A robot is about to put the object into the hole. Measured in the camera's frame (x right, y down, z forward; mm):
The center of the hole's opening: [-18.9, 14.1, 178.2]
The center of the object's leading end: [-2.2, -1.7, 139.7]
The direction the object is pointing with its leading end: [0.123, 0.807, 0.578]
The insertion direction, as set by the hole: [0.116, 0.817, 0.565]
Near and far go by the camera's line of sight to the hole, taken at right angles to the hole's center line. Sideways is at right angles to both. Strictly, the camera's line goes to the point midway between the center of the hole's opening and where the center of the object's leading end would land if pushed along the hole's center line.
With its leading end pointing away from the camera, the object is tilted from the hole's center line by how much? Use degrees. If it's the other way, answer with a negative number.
0.9

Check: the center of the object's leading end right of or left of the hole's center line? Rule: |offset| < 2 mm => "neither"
Right

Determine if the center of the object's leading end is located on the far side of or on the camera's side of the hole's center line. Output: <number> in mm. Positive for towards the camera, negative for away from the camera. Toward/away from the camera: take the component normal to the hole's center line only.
25.8

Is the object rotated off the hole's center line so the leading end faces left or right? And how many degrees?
0.6° right
